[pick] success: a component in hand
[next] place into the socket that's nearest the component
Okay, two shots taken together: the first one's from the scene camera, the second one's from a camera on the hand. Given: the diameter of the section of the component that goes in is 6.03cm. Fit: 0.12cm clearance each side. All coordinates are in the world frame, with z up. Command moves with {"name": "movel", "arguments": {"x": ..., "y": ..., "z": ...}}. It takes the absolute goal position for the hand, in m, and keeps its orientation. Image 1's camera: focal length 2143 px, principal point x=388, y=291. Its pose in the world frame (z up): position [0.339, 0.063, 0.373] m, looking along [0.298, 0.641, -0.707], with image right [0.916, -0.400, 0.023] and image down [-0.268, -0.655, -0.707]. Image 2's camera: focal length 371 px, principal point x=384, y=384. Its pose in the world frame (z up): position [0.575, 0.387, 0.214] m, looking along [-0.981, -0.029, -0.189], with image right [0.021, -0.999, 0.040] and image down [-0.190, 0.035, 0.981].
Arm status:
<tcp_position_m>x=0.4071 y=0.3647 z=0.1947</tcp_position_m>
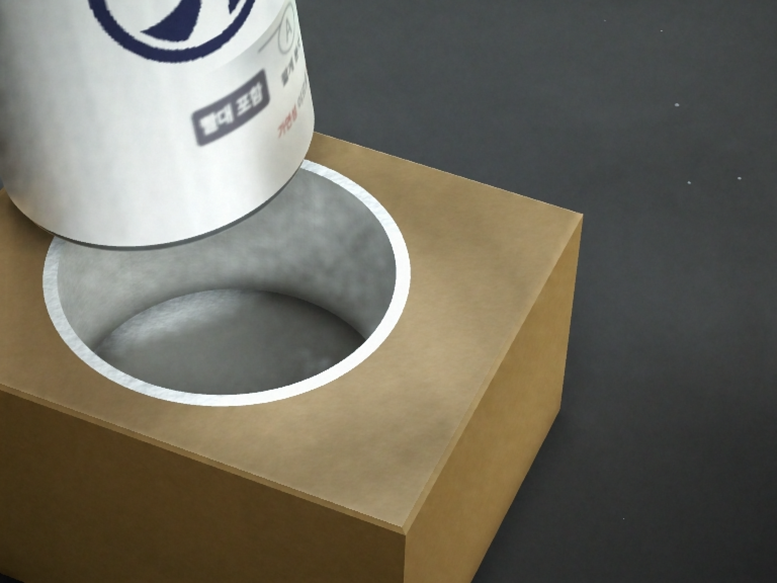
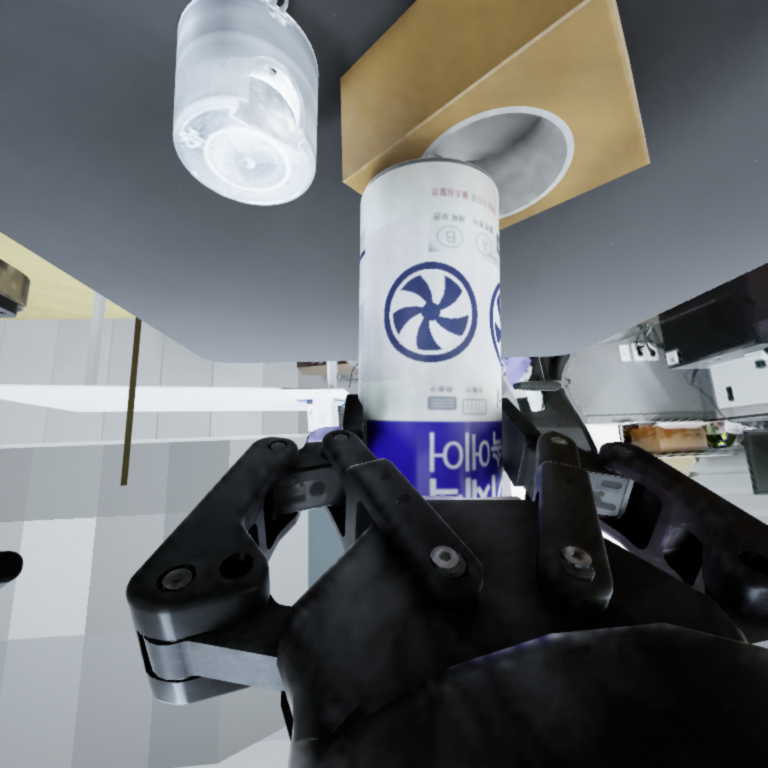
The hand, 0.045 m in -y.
{"name": "movel", "arguments": {"x": 0.4071, "y": 0.3197, "z": 0.1947}}
